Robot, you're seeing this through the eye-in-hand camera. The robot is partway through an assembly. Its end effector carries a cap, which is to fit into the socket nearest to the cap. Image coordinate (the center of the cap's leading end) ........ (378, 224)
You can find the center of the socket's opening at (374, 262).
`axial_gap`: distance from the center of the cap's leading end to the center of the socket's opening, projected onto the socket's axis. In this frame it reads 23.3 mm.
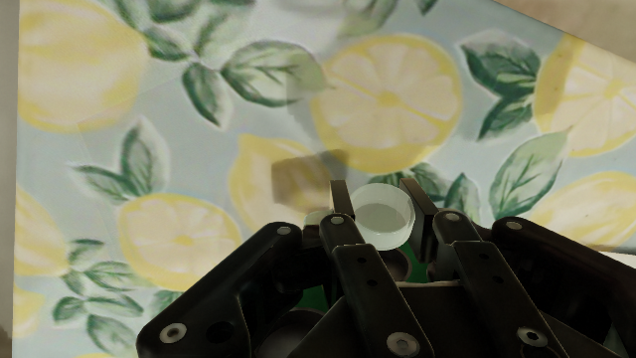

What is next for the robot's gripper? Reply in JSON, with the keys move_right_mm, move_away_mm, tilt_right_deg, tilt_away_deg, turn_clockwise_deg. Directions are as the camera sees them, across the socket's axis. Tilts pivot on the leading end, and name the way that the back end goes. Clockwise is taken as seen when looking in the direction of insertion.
{"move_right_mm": -0.5, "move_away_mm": 3.0, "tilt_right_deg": -4, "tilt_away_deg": 18, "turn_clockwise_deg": 0}
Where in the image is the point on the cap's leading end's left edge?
(345, 220)
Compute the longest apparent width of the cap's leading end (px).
66
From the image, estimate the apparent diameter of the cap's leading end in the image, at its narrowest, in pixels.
50
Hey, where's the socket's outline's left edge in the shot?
(341, 259)
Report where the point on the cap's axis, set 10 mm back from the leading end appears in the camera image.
(380, 209)
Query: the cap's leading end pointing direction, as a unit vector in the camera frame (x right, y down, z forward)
[0.00, 0.71, 0.70]
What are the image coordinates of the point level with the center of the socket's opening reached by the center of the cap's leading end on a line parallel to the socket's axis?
(375, 267)
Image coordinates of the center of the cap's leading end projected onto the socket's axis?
(377, 220)
